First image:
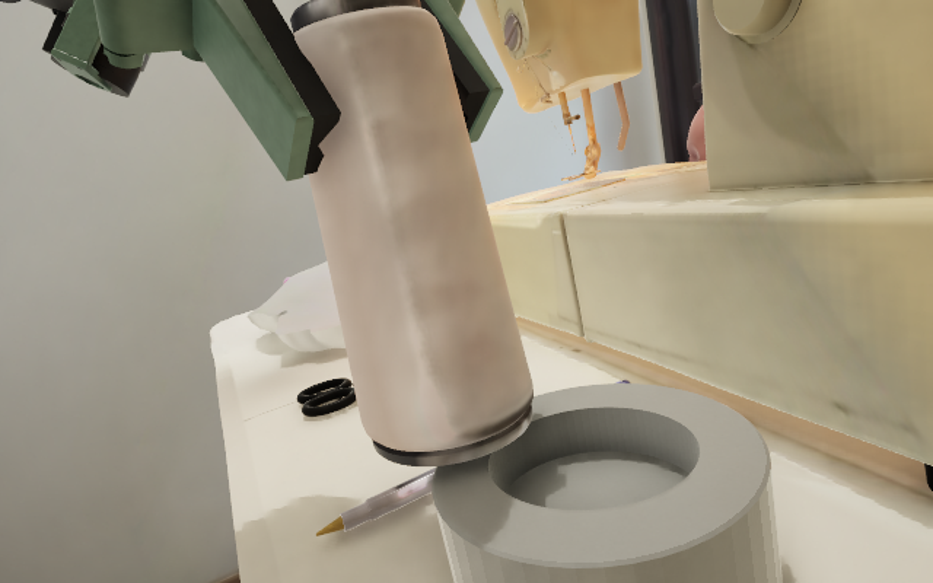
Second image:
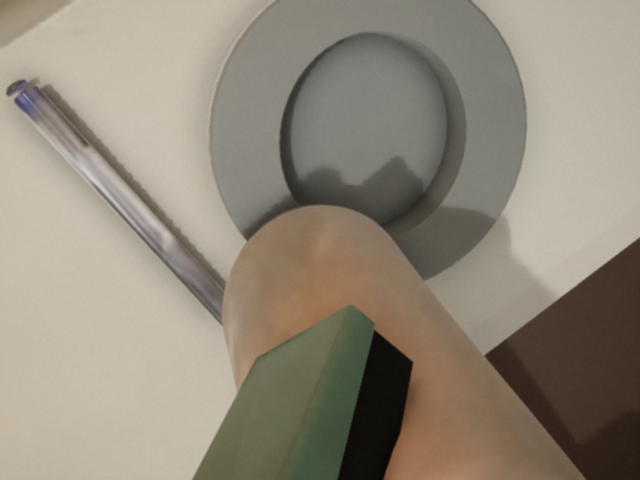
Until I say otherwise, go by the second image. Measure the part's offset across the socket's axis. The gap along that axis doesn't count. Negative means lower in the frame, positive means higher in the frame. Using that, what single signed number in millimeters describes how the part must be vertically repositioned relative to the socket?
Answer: +43 mm
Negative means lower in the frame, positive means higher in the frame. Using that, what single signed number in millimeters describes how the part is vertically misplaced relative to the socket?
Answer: -43 mm
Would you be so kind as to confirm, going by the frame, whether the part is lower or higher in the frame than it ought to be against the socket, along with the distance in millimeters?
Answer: Lower, 43 mm
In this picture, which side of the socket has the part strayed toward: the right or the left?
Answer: It has strayed toward the left.
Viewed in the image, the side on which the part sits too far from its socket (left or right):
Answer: Left
